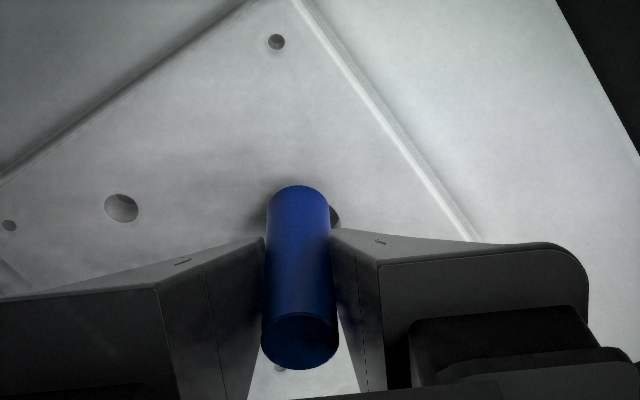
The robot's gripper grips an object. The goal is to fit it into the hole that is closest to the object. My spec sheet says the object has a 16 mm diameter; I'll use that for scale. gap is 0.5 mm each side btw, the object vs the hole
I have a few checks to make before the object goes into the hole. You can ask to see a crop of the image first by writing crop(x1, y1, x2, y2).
crop(180, 130, 440, 390)
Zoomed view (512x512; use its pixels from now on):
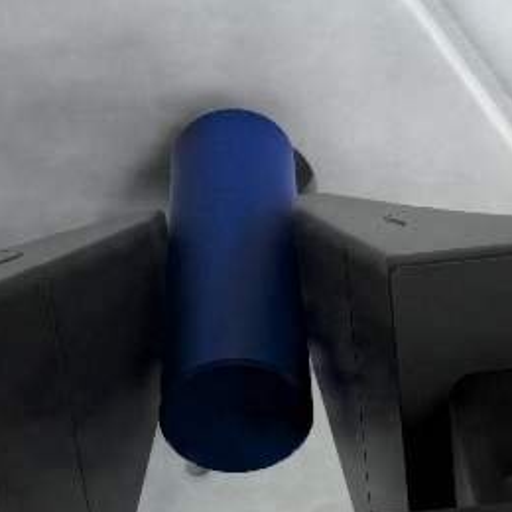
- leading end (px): [232, 158]
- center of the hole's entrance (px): [251, 189]
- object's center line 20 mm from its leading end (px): [234, 250]
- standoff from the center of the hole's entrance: 2.3 mm
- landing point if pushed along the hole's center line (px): [233, 149]
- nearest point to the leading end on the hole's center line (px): [250, 198]
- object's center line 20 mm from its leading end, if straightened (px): [223, 249]
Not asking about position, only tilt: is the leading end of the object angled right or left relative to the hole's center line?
left
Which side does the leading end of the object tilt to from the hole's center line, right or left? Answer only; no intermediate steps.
left
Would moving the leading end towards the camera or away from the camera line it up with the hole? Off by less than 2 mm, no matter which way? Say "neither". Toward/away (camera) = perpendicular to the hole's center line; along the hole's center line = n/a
away
